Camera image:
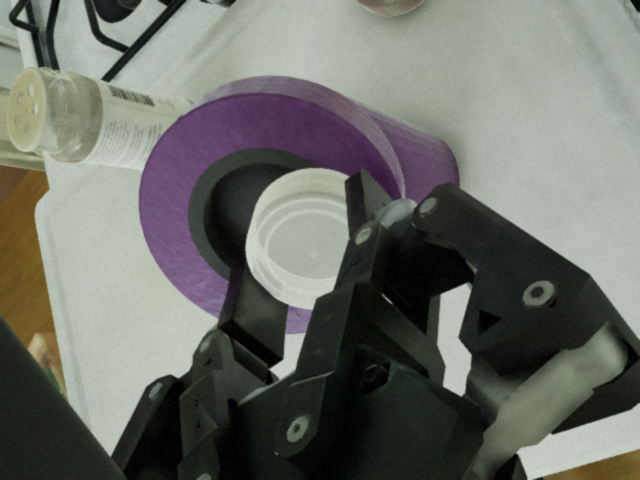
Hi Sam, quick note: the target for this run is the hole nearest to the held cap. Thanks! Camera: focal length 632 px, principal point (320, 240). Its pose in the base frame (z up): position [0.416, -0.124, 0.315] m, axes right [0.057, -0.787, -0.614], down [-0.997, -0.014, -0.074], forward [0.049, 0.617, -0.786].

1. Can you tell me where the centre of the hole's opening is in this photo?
(269, 226)
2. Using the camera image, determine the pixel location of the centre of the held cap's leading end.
(316, 227)
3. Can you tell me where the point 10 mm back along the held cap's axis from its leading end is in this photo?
(315, 242)
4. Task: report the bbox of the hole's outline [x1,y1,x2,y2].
[203, 163, 335, 283]
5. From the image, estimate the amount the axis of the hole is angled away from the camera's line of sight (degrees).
30
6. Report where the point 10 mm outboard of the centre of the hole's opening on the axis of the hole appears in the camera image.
(263, 240)
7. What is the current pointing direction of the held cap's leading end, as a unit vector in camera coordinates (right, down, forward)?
[0.05, -0.50, 0.86]
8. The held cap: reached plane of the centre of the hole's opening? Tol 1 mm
No
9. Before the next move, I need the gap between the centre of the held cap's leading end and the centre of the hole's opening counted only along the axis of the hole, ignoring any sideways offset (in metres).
0.0055
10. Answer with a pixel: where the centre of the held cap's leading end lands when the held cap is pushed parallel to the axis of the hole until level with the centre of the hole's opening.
(318, 220)
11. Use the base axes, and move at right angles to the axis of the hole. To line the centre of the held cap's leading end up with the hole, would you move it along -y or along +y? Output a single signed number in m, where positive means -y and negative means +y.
-0.0161
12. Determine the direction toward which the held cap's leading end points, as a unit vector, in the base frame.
[0.55, 0.50, -0.67]
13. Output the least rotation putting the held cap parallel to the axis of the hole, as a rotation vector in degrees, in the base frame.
[-4, 2, -1]
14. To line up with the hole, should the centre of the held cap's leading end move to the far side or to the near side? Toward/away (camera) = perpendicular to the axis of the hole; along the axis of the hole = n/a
Far side
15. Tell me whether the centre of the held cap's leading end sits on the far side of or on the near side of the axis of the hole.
Near side
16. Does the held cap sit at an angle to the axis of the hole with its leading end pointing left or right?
Left
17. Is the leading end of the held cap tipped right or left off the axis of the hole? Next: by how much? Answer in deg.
4° left
